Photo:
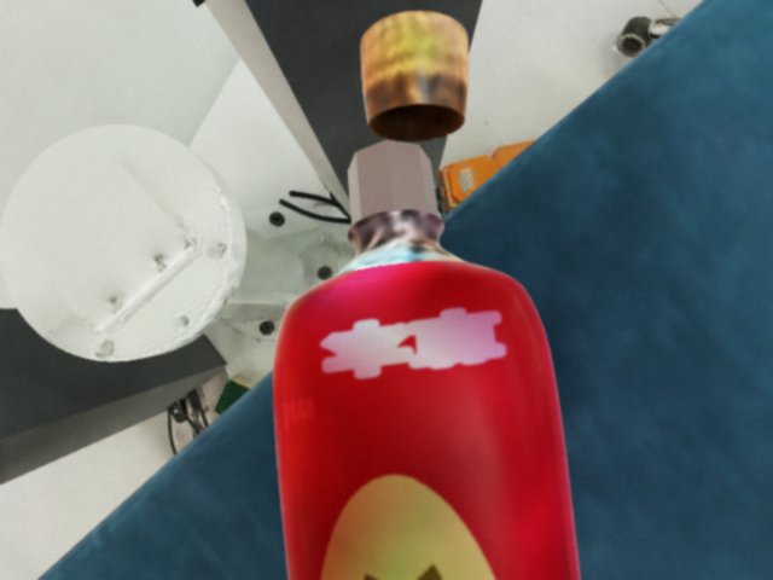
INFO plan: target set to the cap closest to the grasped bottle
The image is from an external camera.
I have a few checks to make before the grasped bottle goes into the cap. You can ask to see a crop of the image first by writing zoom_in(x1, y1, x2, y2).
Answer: zoom_in(190, 50, 570, 430)
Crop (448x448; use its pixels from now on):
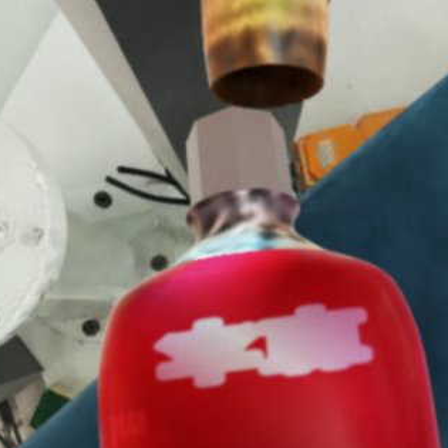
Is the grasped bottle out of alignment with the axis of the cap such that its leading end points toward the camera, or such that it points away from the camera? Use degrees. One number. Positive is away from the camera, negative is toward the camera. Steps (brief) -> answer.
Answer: If it were straight, the grasped bottle would be seen about 73° from end-on
It's seen about 56° from end-on
Its rear end leans 73 - 56 = 17° toward the camera, so its leading end points away from the camera
So: 17
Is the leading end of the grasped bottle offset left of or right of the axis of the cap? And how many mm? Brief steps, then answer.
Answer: Leading end at [234, 136], cap at [266, 88]
Gap along the axis ≈ 10.1 mm
Pushed straight in, it lands at [233, 97]
Its miss has a component of 33.5 px left
Scale that way ≈ 4.01 px/mm
Offset = 33.5 / 4.01 = 8.4 mm
So: Left, 8.4 mm
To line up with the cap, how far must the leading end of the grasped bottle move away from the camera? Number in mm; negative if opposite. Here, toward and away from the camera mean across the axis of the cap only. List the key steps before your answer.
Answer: Leading end at [234, 136], cap at [266, 88]
Gap along the axis ≈ 10.1 mm
Pushed straight in, it lands at [233, 97]
Its miss has a component of 8.4 px away from the camera
Scale that way ≈ 1.54 px/mm
Offset = 8.4 / 1.54 = 5.5 mm
So: -5.5
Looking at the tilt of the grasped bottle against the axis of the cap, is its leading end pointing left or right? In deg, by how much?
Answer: Left, 4°
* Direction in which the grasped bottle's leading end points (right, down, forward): [-0.09, -0.94, 0.33]
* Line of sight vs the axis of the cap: 68°
